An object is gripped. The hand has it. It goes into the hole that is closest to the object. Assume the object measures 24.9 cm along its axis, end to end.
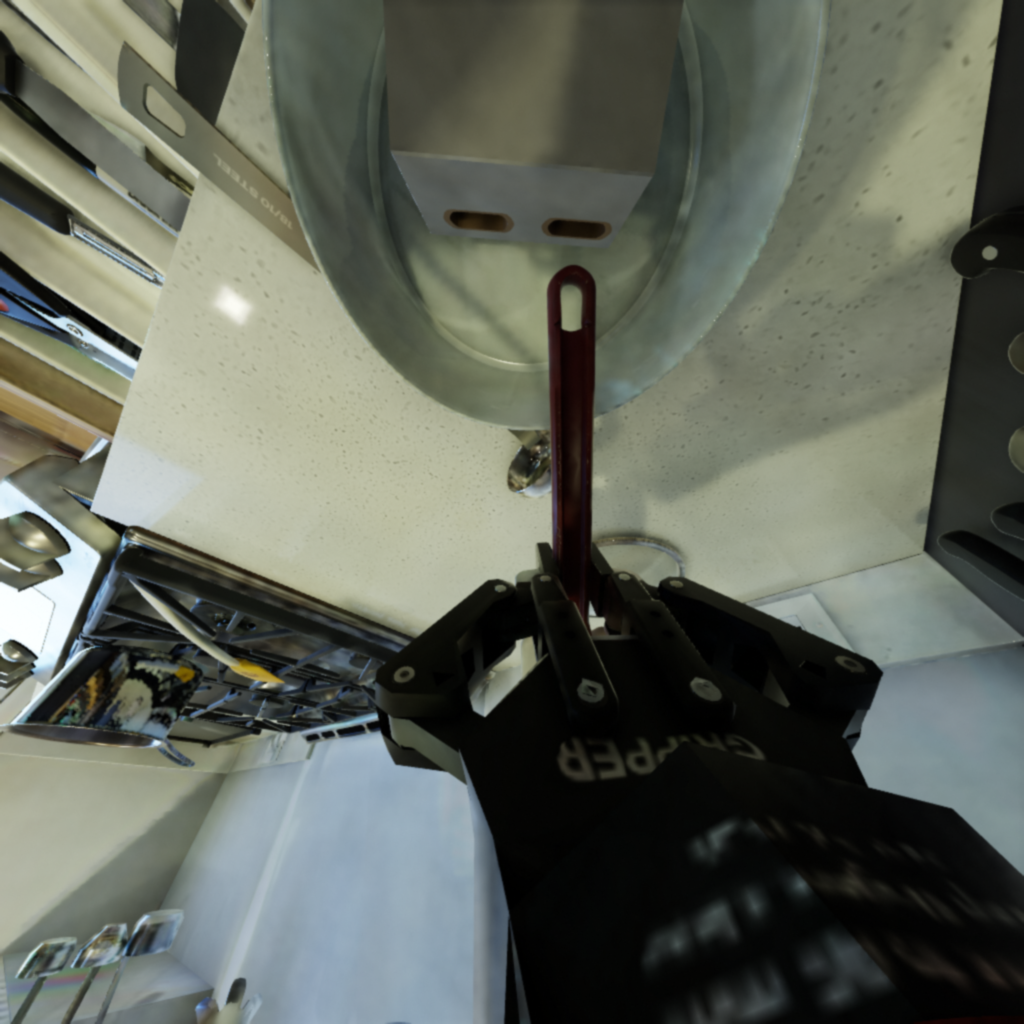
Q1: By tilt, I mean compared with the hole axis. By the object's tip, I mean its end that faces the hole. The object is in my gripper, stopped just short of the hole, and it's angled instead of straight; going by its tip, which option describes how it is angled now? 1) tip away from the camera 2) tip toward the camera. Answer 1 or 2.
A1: 1

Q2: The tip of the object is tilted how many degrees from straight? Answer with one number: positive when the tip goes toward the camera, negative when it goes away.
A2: -9°

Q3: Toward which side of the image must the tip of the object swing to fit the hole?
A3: Right

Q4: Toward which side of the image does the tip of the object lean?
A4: Left
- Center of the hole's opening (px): (576, 229)
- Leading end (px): (571, 267)
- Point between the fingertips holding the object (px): (563, 559)
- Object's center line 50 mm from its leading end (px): (571, 395)
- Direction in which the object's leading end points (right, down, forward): [-0.03, -0.98, -0.17]
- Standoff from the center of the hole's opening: 12.4 mm
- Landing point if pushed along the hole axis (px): (575, 229)
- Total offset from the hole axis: 0.4 mm
